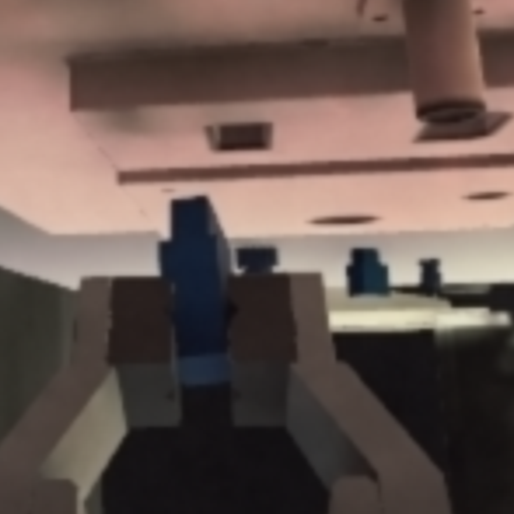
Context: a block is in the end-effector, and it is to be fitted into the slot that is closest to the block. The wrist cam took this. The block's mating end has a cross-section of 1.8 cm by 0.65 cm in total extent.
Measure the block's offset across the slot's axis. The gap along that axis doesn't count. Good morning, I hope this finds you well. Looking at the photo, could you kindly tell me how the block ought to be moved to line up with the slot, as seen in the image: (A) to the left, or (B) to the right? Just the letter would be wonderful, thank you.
B
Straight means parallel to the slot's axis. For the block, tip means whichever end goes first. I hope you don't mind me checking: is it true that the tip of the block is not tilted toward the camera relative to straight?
Yes
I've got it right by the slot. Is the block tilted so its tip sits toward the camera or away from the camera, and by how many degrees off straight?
Tip away from the camera, 26°
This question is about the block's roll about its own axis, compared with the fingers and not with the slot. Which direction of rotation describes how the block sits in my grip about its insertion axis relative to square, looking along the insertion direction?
Counterclockwise
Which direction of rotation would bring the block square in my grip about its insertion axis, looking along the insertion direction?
Clockwise
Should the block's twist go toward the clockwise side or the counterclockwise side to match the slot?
clockwise
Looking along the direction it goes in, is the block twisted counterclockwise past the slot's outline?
Yes.
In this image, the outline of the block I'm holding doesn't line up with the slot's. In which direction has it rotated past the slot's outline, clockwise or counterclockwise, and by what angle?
Counterclockwise, 10°.
